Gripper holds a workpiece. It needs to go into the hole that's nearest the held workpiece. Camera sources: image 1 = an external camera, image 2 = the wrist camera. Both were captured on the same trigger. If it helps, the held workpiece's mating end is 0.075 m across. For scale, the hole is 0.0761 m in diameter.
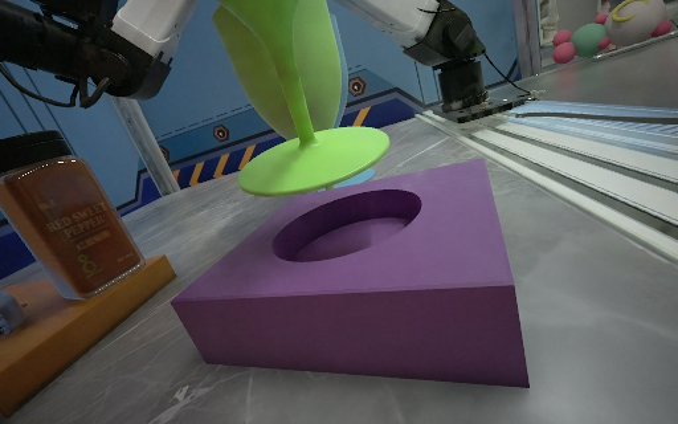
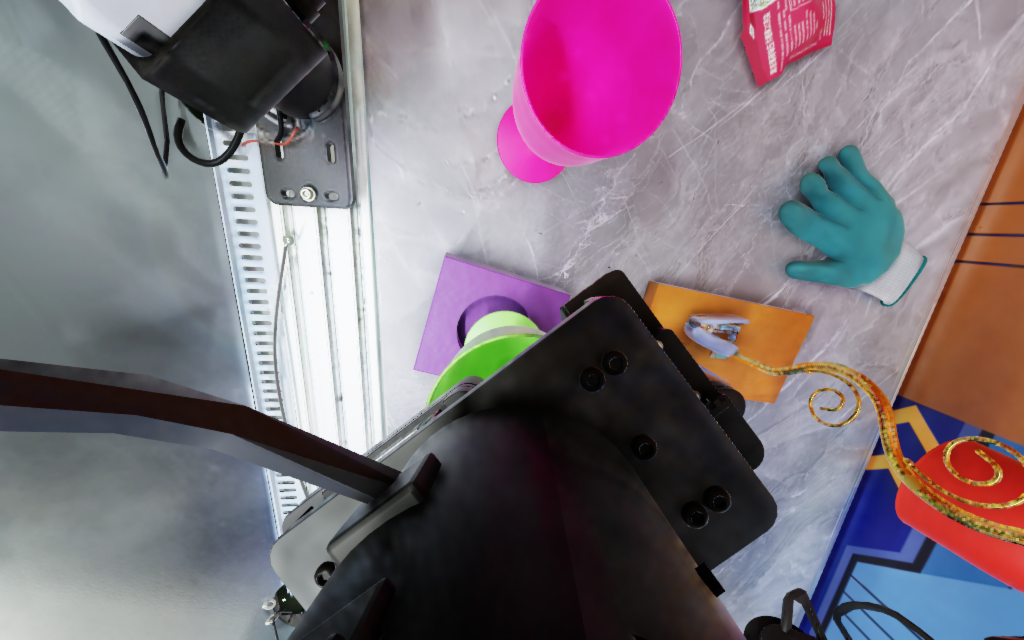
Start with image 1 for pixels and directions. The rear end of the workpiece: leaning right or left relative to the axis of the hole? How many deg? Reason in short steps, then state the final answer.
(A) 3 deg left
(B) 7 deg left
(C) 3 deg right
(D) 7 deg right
Leading end at [313, 158]
50 mm back along its center line: [279, 45]
If it were straight, that would be at [275, 49]
The difference has a component of 5.1 px right
At about 2.36 px/mm, that's 5.1 / 2.36 = 2.2 mm
Its rear end leans asin(2.2 / 50) = 3° that way, so its leading end points left
Final answer: C
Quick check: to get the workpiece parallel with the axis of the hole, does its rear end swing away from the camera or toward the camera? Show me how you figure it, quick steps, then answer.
If it were straight, the workpiece would be seen about 82° from end-on
It's seen about 71° from end-on
Its rear end leans 82 - 71 = 11° toward the camera, so its leading end points away from the camera
Final answer: Away
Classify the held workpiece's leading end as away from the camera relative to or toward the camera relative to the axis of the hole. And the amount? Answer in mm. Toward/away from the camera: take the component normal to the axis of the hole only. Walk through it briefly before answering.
Image 1: leading end at [313, 158], hole at [344, 219]
Image 2: leading end at [504, 351], hole at [495, 332]
Let g be the gap along the axis, d the offset away from image 1's camera, and s the offset to the right in image 1
s ≈ -4.9 mm
In image 1 it looks 33.2 mm out along the axis: 0.94 g + 0.35 d + 0.01 s = 33.2
In image 2 it looks 19.0 mm out along the axis: 0.33 g + 0.94 d - 0.09 s = 19.0
Solving: g = 32.2 mm, d = 8.4 mm
Final answer: 8.4 mm away
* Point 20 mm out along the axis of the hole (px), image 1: [332, 182]
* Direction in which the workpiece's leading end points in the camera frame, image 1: [0.23, 0.84, 0.49]
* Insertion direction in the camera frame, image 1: [0.30, 0.90, 0.32]
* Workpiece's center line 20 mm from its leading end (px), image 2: [505, 355]
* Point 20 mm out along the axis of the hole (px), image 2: [496, 339]
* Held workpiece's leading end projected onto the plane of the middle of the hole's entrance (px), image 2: [501, 339]
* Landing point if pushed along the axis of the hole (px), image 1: [333, 217]
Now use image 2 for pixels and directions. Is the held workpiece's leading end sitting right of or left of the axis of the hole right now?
Right
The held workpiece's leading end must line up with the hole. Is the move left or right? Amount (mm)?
4.0 mm left
